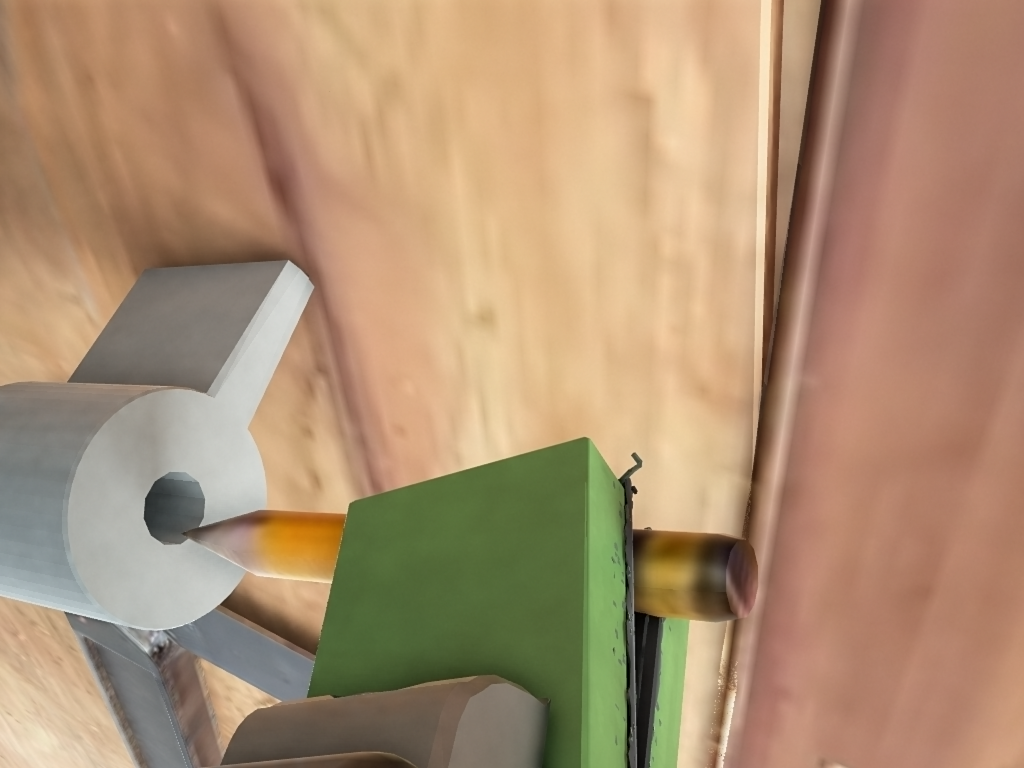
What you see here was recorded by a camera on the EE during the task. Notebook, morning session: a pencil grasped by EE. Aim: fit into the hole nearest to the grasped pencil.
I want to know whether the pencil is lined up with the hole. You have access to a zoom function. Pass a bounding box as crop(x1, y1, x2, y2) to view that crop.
crop(30, 260, 430, 660)
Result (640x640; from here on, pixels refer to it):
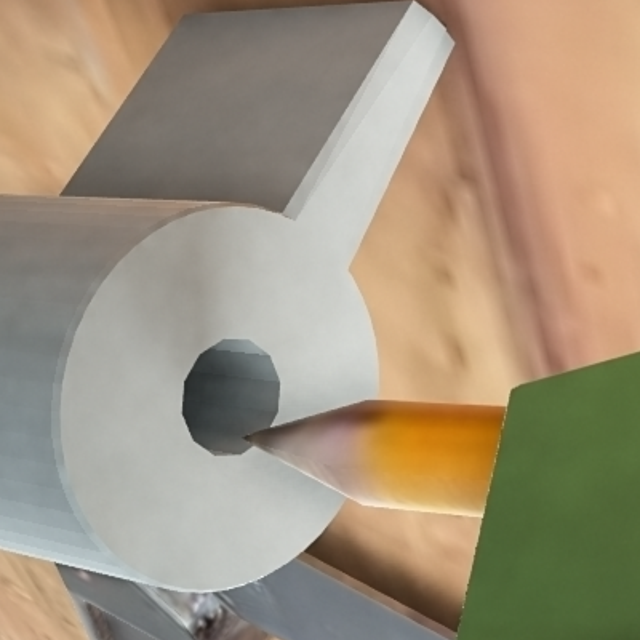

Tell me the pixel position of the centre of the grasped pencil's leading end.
[241, 438]

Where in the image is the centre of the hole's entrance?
[232, 397]

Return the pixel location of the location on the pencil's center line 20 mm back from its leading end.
[447, 453]

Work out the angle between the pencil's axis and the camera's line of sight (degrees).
40°

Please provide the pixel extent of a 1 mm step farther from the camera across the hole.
11.3

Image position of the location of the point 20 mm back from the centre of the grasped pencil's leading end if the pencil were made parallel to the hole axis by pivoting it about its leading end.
[438, 468]

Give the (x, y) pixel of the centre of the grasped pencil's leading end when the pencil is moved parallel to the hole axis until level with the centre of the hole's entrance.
[204, 432]

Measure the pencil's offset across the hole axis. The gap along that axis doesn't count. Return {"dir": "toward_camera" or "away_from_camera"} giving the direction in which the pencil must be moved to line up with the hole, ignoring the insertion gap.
{"dir": "away_from_camera"}

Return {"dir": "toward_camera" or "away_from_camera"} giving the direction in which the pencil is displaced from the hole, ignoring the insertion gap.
{"dir": "toward_camera"}

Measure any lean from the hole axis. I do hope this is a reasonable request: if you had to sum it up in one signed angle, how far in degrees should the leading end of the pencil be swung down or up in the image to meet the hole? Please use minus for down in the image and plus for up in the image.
+3°

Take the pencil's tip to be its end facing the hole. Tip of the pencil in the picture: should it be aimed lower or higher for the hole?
higher

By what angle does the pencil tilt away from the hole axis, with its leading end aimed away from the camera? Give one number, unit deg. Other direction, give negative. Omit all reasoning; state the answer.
-2
